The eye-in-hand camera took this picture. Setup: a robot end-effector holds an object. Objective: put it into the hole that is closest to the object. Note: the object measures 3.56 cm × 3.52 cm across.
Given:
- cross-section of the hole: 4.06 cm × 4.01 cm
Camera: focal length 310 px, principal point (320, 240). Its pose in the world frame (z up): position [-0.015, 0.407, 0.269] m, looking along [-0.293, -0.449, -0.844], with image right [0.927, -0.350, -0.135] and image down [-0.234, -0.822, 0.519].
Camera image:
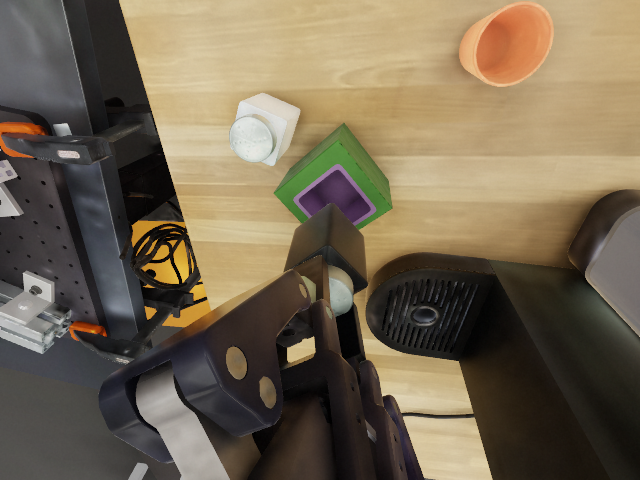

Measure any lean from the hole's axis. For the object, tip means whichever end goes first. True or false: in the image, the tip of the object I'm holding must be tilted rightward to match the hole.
True
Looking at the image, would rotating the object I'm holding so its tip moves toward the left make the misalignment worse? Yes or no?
Yes
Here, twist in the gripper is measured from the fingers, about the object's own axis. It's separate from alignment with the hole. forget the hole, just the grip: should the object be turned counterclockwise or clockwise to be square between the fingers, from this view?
clockwise
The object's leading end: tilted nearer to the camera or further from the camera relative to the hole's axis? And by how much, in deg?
Nearer, 1 degree
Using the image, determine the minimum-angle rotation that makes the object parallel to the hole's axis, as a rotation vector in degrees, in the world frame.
[-3, -3, 0]
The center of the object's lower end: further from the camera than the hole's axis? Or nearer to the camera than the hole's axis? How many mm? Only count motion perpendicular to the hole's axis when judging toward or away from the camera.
Further, 8.4 mm
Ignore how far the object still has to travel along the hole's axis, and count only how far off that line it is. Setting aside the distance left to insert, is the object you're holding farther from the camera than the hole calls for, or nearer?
Farther
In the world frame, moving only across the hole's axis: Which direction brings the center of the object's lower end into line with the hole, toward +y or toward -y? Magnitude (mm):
+y, 7.7 mm
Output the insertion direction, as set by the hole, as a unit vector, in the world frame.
[0.00, 0.00, -1.00]
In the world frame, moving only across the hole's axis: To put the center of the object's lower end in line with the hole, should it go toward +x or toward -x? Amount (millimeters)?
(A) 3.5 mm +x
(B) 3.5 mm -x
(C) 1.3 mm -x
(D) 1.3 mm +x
A
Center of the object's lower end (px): (329, 233)
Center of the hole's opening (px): (334, 204)
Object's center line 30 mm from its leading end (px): (327, 259)
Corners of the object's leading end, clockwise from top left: (293, 229), (332, 200), (365, 236), (326, 262)
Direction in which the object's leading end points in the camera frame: [0.07, -0.54, 0.84]
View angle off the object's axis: 32 degrees
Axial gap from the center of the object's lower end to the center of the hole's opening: 27.7 mm
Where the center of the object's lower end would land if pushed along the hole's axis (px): (333, 214)
